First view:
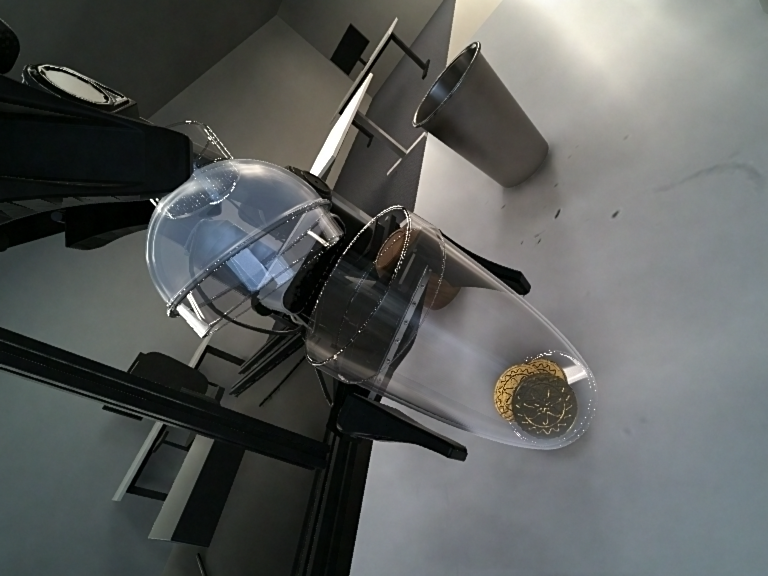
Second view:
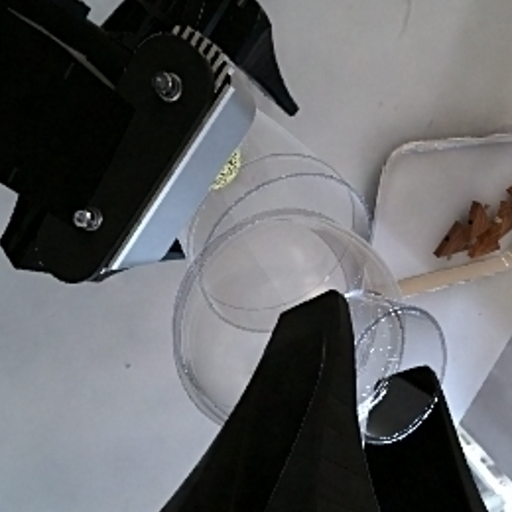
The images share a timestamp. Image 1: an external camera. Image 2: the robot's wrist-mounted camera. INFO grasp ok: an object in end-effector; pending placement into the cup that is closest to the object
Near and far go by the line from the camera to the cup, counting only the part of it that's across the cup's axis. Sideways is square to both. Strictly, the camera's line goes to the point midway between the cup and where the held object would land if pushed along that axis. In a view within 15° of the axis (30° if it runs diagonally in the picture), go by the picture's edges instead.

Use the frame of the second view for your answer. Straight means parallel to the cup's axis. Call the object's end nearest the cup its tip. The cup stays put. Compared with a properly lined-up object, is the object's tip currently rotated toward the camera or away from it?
The tip is rotated 18° away from the camera.
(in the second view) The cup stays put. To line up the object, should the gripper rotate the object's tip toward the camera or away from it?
Rotate the tip 18° toward the camera.
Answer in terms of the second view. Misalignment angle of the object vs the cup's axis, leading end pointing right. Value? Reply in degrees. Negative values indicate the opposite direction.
-18
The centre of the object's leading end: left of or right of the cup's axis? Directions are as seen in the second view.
Left
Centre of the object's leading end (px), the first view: [277, 284]
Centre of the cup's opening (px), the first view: [351, 281]
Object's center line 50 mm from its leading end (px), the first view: [207, 196]
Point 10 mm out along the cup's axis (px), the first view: [334, 270]
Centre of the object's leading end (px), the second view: [271, 316]
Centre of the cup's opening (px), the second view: [293, 261]
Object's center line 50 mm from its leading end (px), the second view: [345, 351]
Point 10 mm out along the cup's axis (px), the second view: [302, 273]
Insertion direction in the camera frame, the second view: [-0.46, -0.59, 0.67]
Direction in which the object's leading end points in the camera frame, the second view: [-0.58, -0.18, 0.79]
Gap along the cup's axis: 27.2 mm
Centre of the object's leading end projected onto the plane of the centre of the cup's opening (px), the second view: [248, 278]
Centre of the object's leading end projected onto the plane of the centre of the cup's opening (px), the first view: [326, 310]
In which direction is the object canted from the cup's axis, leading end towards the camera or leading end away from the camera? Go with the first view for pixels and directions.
Towards
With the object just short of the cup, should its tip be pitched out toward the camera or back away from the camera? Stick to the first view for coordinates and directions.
Back away from the camera
